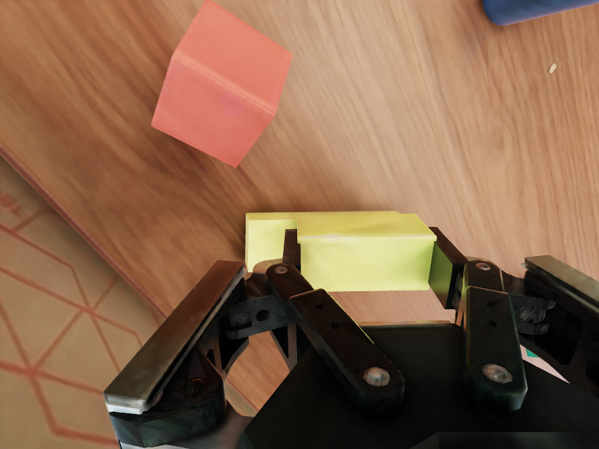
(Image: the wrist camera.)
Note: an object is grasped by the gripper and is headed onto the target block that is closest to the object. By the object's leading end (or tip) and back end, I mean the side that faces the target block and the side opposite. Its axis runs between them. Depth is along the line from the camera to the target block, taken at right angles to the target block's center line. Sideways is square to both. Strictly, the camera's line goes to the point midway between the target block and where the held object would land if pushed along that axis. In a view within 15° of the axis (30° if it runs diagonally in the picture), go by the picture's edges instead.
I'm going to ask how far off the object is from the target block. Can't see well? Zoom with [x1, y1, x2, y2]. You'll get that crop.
[140, 50, 510, 420]
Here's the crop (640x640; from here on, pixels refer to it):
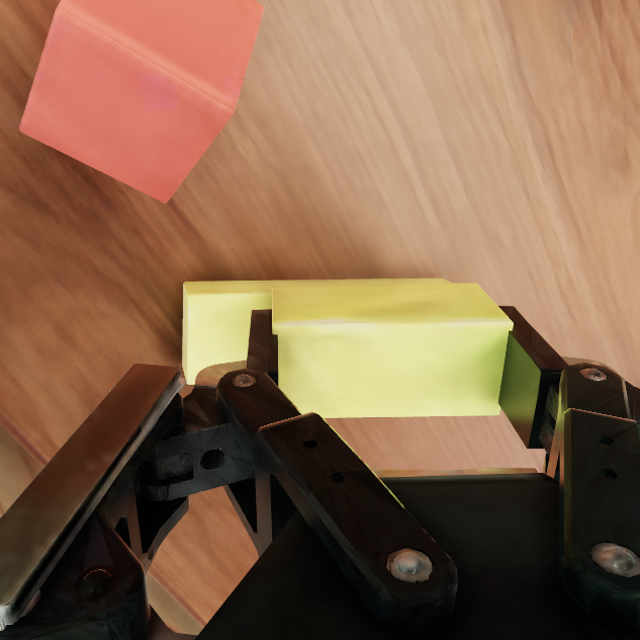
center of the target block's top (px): (330, 336)
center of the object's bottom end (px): (372, 325)
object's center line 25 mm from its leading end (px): (386, 366)
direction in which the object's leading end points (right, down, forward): [0.00, -0.39, 0.92]
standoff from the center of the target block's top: 8.6 mm
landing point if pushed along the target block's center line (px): (361, 315)
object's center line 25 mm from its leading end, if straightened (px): (409, 361)
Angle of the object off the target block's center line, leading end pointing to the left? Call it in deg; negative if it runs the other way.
-12
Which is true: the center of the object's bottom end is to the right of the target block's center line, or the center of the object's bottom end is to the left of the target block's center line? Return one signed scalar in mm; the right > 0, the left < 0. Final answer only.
11.6
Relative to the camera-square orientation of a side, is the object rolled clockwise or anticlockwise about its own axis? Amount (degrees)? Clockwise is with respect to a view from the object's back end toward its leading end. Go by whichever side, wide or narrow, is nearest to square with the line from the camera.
clockwise, 20°
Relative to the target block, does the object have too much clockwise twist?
No.
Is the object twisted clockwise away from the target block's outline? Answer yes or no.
No
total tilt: 14°
